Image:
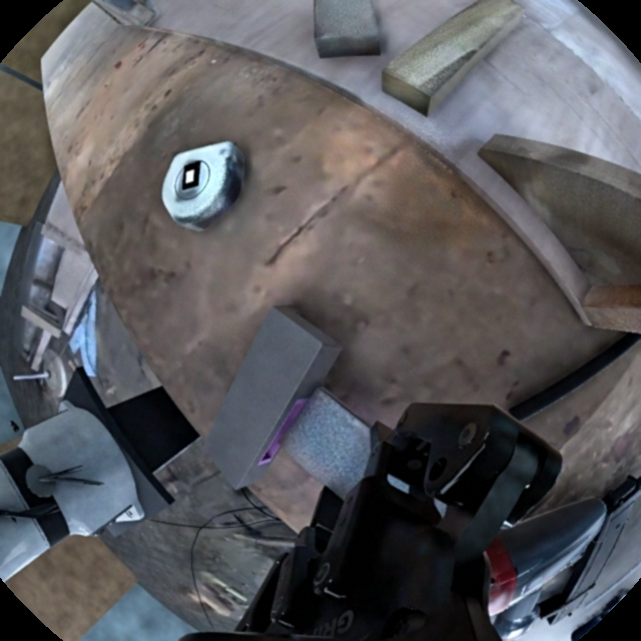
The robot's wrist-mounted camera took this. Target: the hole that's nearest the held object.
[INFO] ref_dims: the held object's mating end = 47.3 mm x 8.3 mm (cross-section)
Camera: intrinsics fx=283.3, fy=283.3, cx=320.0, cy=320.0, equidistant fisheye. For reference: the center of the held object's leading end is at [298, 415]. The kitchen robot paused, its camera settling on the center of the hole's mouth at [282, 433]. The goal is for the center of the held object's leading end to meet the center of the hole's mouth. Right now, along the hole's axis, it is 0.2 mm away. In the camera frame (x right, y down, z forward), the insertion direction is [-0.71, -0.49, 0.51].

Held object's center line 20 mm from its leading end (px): [321, 435]
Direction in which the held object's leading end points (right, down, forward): [-0.72, -0.49, 0.49]
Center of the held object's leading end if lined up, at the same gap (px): [282, 433]
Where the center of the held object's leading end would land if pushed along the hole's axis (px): [298, 414]
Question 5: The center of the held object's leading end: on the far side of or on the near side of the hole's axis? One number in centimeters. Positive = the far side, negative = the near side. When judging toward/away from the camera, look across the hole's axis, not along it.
-0.3
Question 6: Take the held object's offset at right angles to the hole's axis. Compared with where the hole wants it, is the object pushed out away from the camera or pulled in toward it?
Pulled in
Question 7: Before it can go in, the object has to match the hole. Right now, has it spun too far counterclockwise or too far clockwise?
clockwise
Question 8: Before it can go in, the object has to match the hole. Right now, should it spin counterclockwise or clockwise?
counterclockwise
